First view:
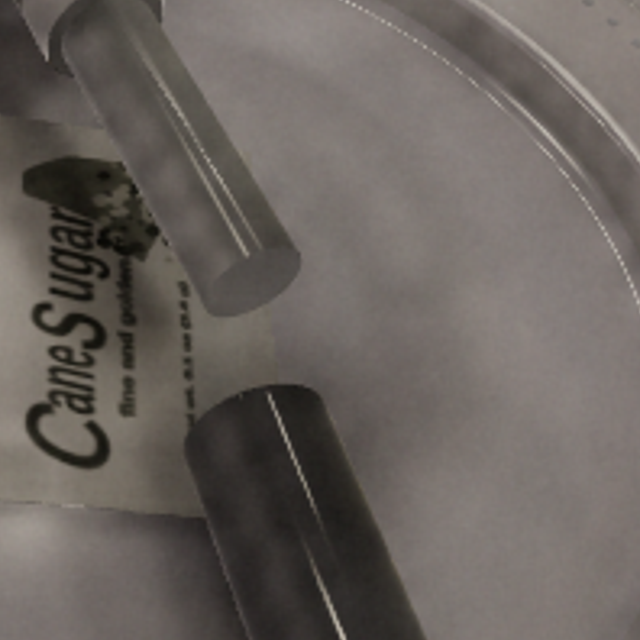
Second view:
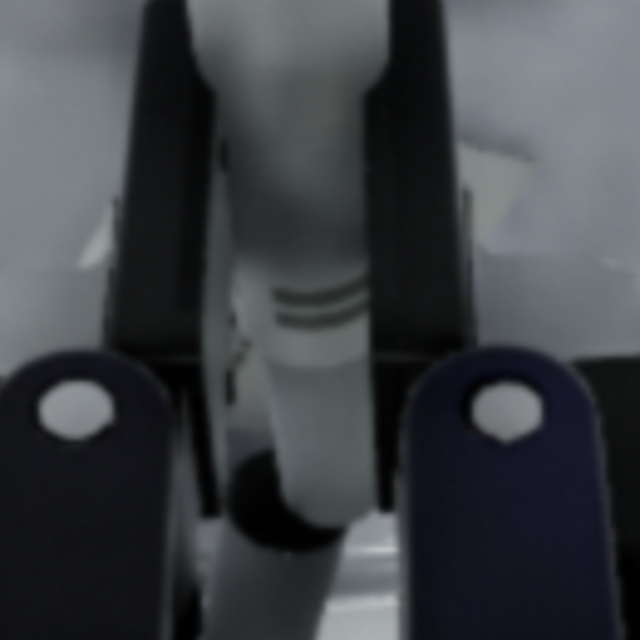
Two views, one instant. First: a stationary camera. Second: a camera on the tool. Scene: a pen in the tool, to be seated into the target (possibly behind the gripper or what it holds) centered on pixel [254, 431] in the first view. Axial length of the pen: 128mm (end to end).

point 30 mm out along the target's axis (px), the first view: (168, 212)
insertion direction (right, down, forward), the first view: [0.28, 0.77, -0.57]
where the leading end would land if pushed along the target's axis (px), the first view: (298, 389)
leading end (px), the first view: (253, 283)
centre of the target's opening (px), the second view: (289, 499)
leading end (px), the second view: (334, 481)
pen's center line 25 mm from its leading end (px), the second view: (323, 362)
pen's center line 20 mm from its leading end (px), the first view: (167, 137)
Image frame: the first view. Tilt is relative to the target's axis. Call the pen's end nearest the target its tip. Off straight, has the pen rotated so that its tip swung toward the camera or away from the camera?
Away from the camera
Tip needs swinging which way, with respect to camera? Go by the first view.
Toward the camera.
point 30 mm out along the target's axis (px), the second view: (327, 342)
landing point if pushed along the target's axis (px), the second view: (316, 546)
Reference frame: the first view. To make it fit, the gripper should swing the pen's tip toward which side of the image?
Left
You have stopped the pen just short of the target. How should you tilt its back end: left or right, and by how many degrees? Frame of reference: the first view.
Right, 6.4°
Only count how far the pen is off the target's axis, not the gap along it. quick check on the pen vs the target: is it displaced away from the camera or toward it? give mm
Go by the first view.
toward the camera, 4 mm
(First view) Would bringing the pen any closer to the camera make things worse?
Yes
